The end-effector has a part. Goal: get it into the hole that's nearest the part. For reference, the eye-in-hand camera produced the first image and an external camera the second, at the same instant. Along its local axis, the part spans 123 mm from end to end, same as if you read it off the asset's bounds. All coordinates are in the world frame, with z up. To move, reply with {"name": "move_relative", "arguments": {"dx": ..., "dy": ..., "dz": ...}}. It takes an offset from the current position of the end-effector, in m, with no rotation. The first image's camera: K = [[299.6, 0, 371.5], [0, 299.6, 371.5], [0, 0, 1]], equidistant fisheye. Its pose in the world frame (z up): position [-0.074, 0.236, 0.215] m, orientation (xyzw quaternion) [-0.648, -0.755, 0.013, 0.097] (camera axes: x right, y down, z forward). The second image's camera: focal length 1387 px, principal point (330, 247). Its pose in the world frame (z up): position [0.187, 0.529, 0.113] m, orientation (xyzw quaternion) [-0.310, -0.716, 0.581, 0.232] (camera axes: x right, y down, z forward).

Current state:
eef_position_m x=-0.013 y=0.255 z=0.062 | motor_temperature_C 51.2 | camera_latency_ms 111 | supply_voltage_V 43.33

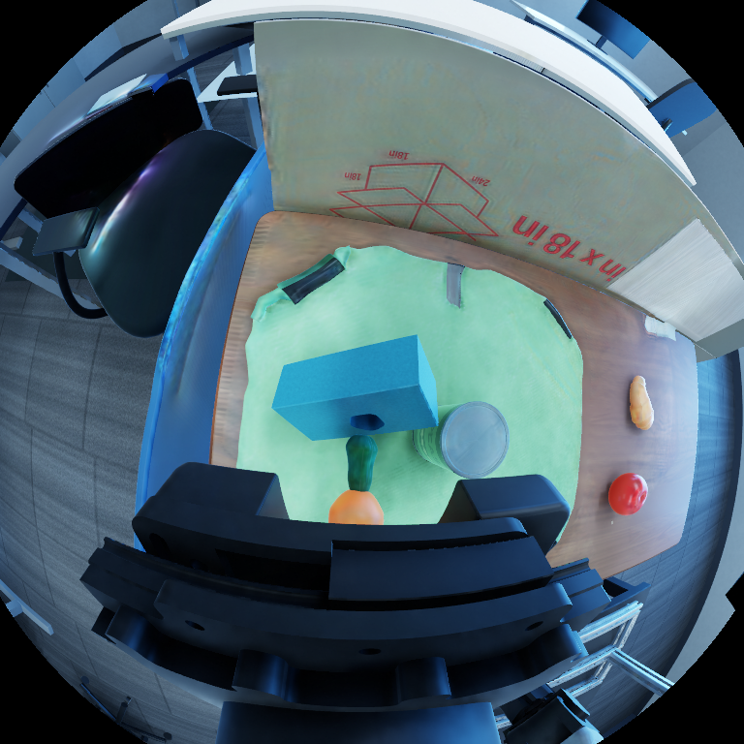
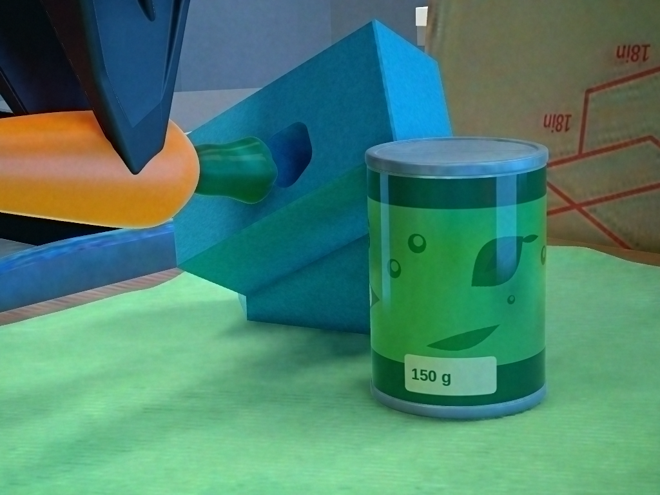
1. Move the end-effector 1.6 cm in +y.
{"name": "move_relative", "arguments": {"dx": 0.000, "dy": 0.016, "dz": 0.000}}
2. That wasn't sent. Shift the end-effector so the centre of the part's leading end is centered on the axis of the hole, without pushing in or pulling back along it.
{"name": "move_relative", "arguments": {"dx": -0.003, "dy": 0.001, "dz": 0.006}}
